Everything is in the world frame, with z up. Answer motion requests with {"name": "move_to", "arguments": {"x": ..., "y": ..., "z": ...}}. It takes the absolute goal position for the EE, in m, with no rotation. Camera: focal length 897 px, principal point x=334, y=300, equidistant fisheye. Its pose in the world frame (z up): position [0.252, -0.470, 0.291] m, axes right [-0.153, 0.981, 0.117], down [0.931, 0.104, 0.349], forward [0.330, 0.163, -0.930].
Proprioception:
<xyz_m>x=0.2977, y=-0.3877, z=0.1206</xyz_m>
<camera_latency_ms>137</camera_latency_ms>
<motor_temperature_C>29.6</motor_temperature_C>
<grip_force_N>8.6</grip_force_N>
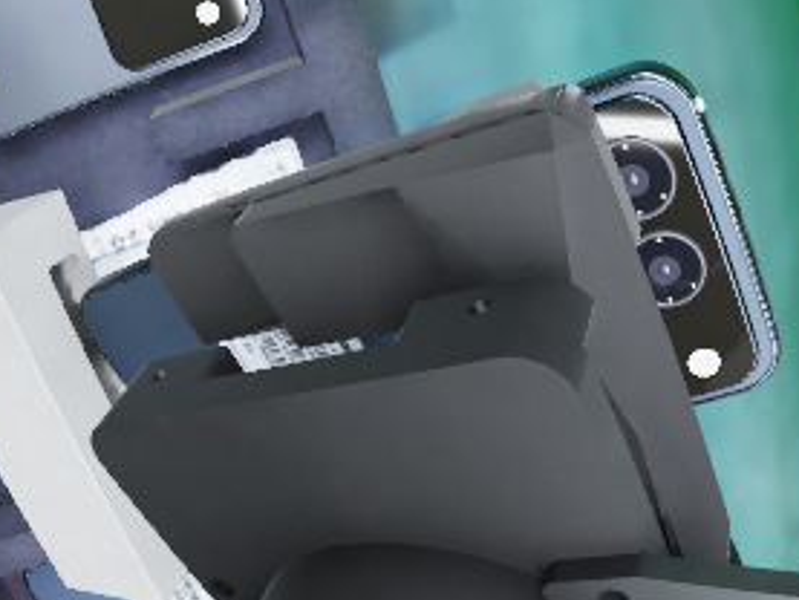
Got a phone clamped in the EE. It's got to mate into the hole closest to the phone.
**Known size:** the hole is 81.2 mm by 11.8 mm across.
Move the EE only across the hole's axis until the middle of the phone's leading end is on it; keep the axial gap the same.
{"name": "move_to", "arguments": {"x": 0.2919, "y": -0.3927, "z": 0.1232}}
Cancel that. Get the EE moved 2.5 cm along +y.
{"name": "move_to", "arguments": {"x": 0.2977, "y": -0.3627, "z": 0.1206}}
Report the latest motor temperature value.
29.6 C
